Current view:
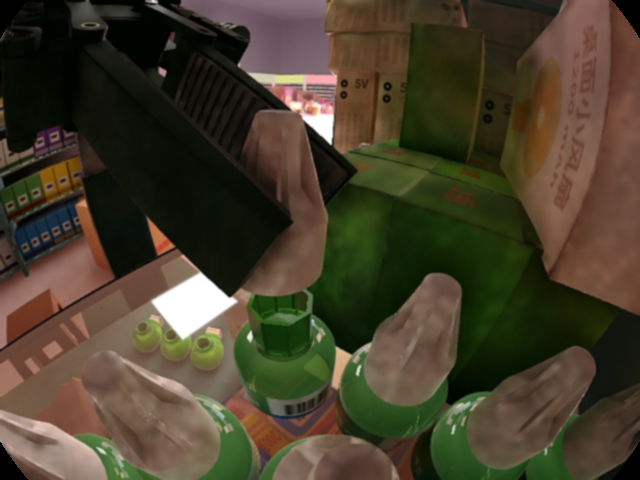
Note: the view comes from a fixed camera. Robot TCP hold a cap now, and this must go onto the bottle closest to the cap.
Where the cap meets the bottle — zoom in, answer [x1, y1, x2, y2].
[50, 110, 420, 480]
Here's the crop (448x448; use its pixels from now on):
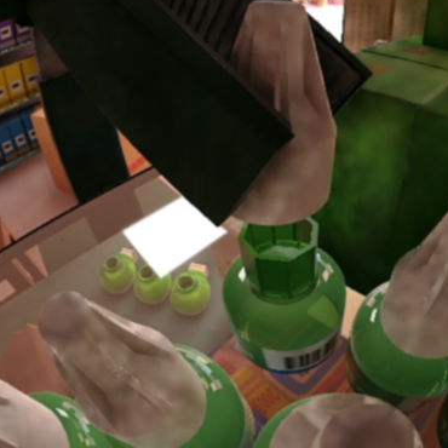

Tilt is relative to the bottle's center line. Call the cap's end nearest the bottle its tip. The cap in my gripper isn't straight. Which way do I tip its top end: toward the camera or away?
Away from the camera.

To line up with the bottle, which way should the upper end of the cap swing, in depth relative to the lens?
Away from the lens

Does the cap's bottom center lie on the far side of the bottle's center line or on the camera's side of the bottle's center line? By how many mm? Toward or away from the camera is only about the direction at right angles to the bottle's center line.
Camera's side, 2 mm

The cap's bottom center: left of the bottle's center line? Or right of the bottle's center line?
Left
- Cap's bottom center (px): x=270, y=184
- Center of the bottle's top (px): x=278, y=231
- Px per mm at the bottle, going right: 3.8
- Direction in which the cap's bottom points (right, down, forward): [-0.11, 0.84, 0.53]
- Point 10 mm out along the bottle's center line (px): x=276, y=201
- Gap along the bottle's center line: 16 mm
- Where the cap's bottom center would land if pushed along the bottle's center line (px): x=274, y=235
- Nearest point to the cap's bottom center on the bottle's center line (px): x=274, y=179
